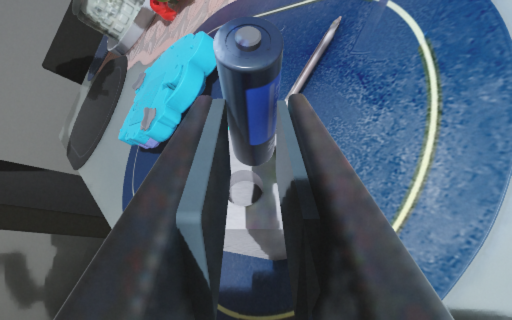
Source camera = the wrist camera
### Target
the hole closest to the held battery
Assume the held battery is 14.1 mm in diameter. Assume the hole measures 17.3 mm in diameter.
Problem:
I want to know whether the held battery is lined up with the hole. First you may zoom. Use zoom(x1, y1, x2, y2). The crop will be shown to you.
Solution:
zoom(150, 0, 410, 260)
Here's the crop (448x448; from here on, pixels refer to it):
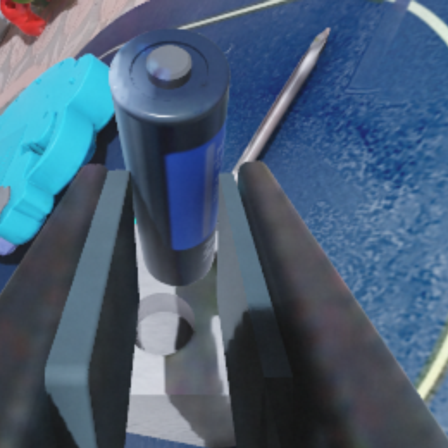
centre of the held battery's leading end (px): [178, 255]
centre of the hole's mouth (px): [161, 323]
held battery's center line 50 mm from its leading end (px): [168, 62]
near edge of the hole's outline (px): [164, 355]
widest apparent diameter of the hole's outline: 68 px
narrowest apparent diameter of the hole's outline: 62 px
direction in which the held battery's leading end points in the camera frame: [0.02, 0.40, 0.92]
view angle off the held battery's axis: 26°
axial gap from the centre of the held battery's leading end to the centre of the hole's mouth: 33.0 mm
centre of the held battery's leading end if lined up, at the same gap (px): [151, 256]
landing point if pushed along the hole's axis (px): [182, 322]

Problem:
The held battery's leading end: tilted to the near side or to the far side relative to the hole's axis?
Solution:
far side

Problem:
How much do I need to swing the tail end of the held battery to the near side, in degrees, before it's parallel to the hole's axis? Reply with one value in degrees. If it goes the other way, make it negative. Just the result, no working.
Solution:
-5

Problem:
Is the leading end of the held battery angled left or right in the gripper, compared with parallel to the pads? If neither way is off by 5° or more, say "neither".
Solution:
neither
